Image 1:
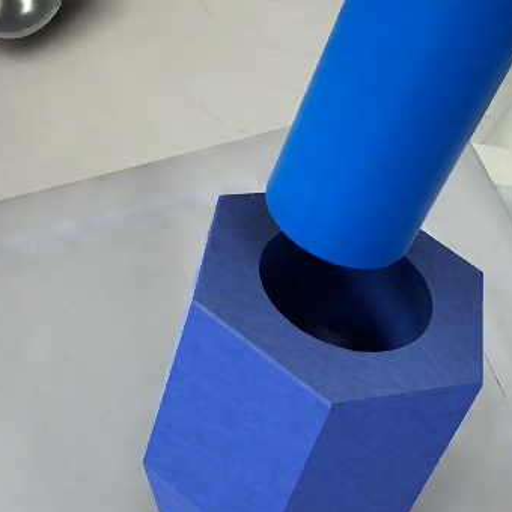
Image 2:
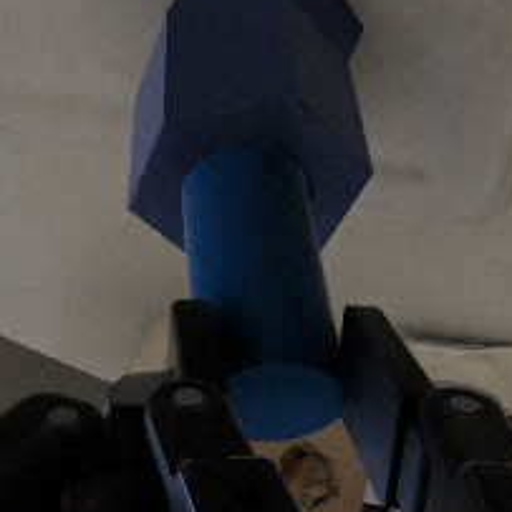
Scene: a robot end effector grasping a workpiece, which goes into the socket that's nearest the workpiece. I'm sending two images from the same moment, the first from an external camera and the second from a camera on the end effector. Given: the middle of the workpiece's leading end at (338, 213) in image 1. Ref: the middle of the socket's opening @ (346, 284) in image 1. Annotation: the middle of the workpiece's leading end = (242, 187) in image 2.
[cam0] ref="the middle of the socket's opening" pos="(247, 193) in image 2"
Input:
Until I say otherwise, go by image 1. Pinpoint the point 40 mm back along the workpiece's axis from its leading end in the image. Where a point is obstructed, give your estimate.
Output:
(424, 38)
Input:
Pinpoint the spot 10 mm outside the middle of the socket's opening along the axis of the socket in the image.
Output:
(363, 246)
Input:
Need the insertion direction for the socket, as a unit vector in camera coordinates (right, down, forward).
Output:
[-0.25, 0.67, 0.70]
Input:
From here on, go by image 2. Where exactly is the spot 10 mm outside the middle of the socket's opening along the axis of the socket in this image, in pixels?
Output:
(249, 221)
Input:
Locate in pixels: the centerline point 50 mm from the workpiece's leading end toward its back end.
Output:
(267, 366)
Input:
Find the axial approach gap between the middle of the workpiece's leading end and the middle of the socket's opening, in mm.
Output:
8.6 mm
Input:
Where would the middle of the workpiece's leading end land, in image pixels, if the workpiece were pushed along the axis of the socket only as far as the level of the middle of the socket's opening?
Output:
(241, 163)
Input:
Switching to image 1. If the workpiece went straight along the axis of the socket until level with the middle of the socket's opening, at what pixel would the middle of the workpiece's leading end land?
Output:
(325, 247)
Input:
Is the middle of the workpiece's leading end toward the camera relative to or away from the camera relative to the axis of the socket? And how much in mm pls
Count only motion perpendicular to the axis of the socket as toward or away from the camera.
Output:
away, 8.1 mm
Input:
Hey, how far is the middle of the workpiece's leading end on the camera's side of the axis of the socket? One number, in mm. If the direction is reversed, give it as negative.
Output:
-8.1
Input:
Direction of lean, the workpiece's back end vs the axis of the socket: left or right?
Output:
right
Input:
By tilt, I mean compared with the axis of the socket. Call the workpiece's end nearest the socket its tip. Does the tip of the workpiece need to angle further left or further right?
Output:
Further right
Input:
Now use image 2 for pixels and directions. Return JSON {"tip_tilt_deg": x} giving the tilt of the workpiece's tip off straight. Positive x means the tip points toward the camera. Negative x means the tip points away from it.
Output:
{"tip_tilt_deg": 2.0}
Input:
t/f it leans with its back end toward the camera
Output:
false
